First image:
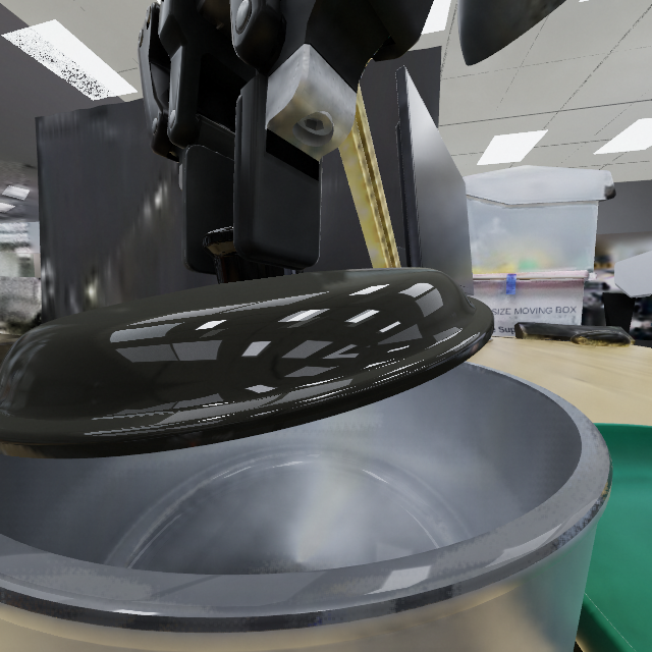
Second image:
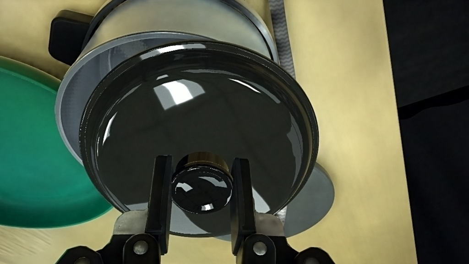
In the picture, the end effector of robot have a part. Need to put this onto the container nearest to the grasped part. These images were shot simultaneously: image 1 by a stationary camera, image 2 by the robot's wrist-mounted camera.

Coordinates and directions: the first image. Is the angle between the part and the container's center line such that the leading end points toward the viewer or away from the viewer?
away
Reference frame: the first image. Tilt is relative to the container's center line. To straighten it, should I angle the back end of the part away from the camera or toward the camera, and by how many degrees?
Away from the camera, 7 degrees
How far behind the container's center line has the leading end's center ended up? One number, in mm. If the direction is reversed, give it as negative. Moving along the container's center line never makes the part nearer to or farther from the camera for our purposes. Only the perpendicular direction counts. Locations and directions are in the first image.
11.2
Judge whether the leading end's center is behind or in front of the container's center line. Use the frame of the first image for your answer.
behind
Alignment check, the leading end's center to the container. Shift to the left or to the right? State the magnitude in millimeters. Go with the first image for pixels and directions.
right, 9.2 mm
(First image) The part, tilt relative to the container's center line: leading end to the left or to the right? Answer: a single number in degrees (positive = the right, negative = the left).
9
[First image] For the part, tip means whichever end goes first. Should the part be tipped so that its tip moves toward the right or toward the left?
Its tip should move toward the left.
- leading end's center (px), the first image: [270, 324]
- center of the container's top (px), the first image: [300, 371]
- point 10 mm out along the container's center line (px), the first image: [301, 336]
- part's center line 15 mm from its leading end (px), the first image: [262, 277]
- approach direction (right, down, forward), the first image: [-0.02, 1.00, 0.07]
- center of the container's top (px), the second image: [176, 136]
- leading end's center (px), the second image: [202, 154]
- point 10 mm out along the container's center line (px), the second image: [174, 149]
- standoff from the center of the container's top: 12.6 mm
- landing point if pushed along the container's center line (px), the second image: [203, 137]
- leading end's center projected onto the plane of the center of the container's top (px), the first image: [270, 363]
